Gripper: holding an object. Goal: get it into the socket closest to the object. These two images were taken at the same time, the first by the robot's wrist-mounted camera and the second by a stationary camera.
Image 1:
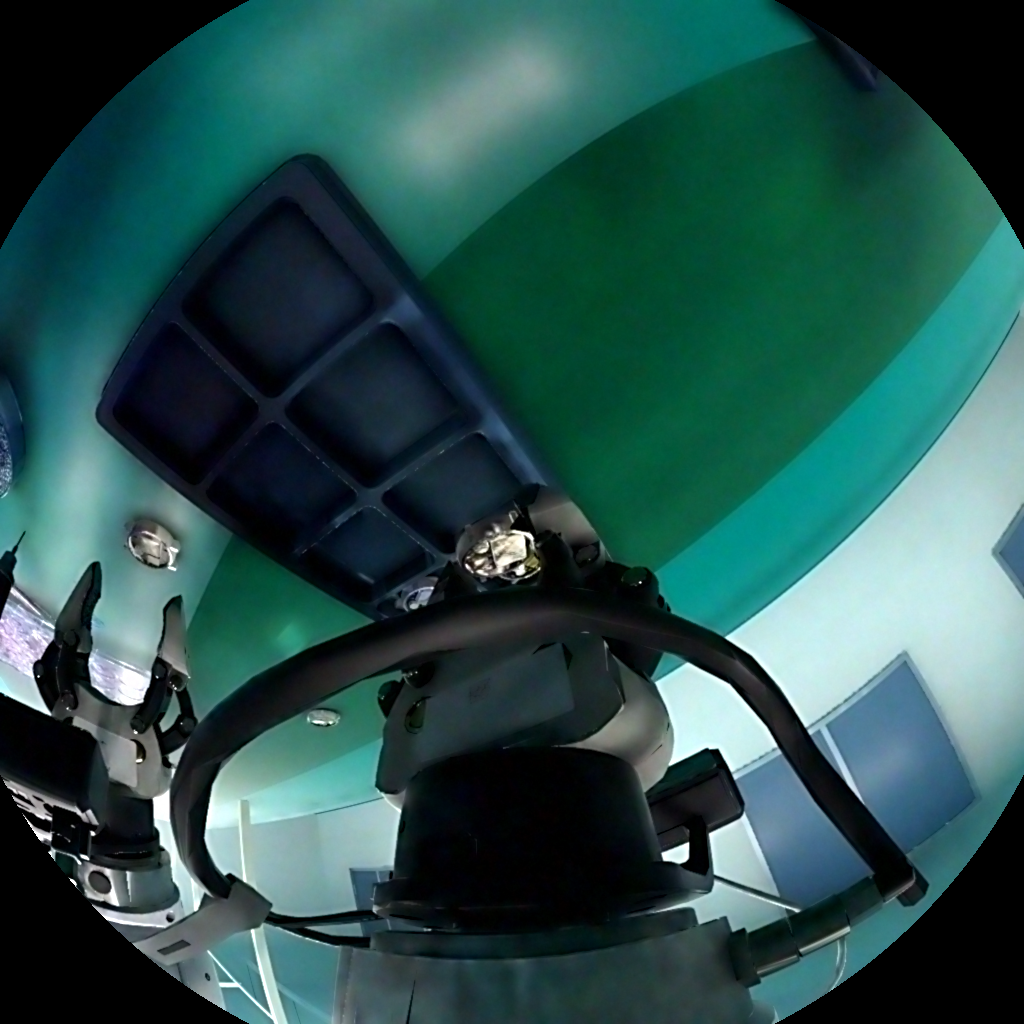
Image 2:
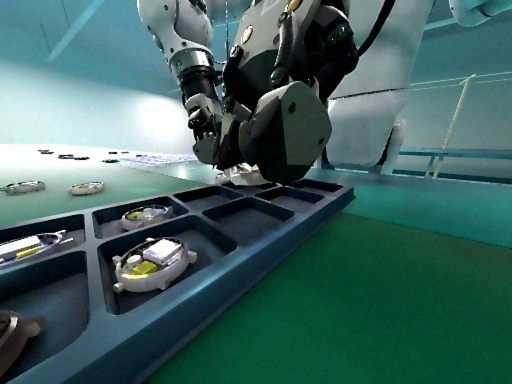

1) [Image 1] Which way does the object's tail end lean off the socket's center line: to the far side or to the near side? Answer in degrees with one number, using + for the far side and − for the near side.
8
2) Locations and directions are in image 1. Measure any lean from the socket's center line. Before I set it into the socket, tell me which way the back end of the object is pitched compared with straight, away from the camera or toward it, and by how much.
Away from the camera by 8°
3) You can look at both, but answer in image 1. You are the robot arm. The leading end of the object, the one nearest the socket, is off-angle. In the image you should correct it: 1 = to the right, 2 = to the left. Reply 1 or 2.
1
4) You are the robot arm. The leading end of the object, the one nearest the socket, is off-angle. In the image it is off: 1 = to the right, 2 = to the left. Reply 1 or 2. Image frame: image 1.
2
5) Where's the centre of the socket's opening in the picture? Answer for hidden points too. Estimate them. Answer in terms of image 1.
(460, 500)
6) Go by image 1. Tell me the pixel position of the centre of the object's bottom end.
(493, 538)
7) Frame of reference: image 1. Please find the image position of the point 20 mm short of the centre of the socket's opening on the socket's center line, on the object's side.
(466, 526)
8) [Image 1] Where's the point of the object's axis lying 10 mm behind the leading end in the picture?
(499, 556)
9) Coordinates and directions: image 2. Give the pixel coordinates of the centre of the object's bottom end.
(255, 178)
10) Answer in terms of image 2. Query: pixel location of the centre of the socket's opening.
(248, 212)
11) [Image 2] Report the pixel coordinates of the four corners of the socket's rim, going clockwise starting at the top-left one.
(199, 212), (249, 196), (297, 213), (247, 241)
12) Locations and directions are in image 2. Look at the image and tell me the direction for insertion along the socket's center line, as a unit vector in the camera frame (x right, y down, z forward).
[-0.01, 0.95, 0.30]
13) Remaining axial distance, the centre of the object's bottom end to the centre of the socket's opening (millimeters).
33.8 mm
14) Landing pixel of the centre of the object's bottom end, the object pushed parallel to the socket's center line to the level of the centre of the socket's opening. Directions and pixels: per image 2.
(254, 217)
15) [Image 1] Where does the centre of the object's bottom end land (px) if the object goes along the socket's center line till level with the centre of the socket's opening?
(479, 493)
